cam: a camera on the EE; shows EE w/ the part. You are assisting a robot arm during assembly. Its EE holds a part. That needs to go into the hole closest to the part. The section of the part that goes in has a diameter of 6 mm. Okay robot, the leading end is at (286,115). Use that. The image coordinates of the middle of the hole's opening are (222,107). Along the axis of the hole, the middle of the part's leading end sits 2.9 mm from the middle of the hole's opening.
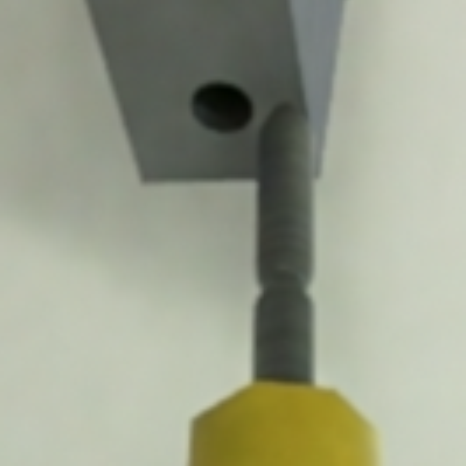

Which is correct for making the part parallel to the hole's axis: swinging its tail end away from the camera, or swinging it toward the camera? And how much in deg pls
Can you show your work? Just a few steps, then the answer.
If it were straight, the part would be seen about 45° from end-on
It's seen about 35° from end-on
Its tail end leans 45 - 35 = 10° toward the camera, so its leading end points away from the camera
Final answer: 10 degrees away
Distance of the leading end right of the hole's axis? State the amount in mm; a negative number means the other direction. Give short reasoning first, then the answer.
Leading end at (286,115), hole at (222,107)
Gap along the axis ≈ 2.9 mm
Pushed straight in, it lands at (289,94)
Its miss has a component of 64.2 px right
Scale that way ≈ 9.18 px/mm
Offset = 64.2 / 9.18 = 7.0 mm
Final answer: +7.0
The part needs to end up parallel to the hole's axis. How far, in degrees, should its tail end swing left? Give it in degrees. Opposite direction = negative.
+5
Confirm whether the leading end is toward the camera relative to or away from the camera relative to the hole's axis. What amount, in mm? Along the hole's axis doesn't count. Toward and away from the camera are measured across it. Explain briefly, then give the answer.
Leading end at (286,115), hole at (222,107)
Gap along the axis ≈ 2.9 mm
Pushed straight in, it lands at (289,94)
Its miss has a component of 25.6 px toward the camera
Scale that way ≈ 7.23 px/mm
Offset = 25.6 / 7.23 = 3.5 mm
Final answer: 3.5 mm toward
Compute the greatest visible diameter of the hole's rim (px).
63
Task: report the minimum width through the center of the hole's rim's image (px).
49
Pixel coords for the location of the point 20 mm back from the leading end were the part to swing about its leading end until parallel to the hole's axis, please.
(262,267)
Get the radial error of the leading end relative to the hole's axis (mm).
7.8
